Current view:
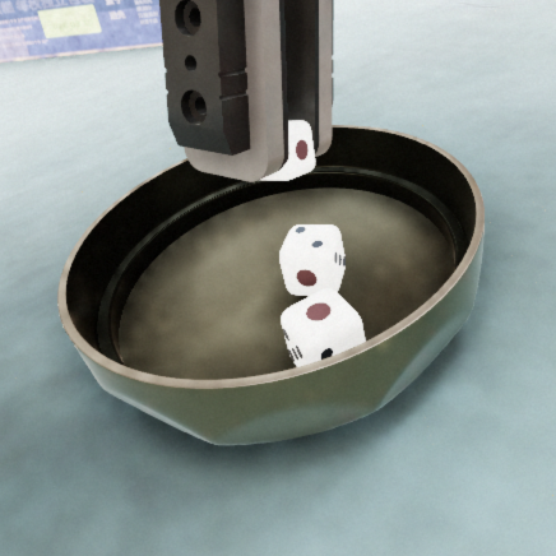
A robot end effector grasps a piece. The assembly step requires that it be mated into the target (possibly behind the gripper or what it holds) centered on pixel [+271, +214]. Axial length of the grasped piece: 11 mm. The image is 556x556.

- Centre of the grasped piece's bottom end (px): [284, 176]
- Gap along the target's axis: 5 mm
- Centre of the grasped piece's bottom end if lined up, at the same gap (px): [265, 192]
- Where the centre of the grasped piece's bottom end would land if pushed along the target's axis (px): [289, 197]
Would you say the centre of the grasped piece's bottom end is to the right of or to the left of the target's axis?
Right
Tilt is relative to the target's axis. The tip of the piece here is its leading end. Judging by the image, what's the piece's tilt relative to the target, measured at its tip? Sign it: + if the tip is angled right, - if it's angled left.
-5°
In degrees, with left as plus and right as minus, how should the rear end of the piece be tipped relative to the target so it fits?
+5°
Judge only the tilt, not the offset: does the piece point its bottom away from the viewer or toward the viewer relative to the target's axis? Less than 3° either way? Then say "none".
Toward
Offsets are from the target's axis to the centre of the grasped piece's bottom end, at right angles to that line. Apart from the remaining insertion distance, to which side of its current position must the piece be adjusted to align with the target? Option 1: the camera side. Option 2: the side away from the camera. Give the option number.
1
